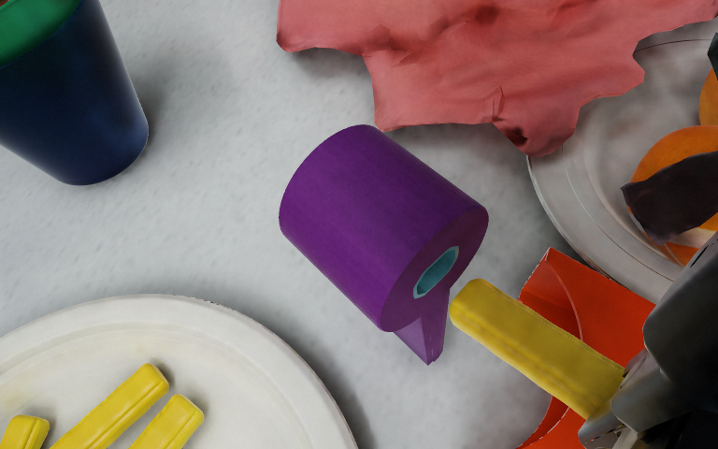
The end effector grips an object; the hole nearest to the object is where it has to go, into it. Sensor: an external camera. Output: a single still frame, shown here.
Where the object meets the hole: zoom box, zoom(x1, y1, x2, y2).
zoom(390, 149, 690, 449)
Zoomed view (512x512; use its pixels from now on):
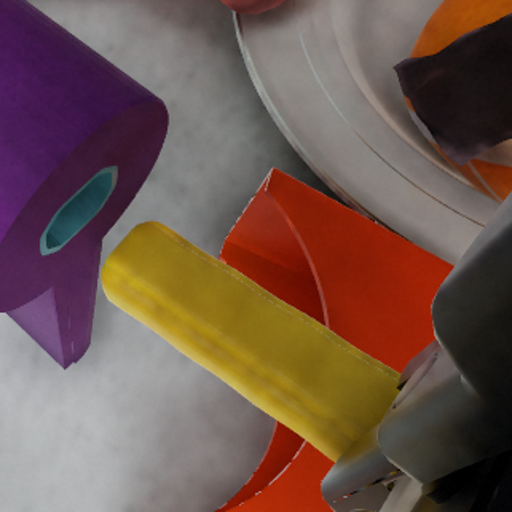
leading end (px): x=121, y=252
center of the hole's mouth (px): x=79, y=210
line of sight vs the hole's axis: 73°
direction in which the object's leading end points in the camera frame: [-0.69, -0.46, 0.56]
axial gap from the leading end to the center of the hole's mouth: 8.0 mm
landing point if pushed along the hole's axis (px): x=80, y=217
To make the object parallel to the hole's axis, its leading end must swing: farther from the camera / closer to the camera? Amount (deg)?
7° closer
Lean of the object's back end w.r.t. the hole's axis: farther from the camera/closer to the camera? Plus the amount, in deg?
7° closer
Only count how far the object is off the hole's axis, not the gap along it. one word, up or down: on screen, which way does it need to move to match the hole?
up
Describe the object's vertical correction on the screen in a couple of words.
Move it up
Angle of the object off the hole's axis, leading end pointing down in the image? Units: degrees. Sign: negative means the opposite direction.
6
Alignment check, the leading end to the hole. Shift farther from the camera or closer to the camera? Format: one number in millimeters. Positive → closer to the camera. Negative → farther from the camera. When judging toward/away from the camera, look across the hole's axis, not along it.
2.2
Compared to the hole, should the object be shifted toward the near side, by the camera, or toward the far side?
Toward the near side, 2.2 mm.
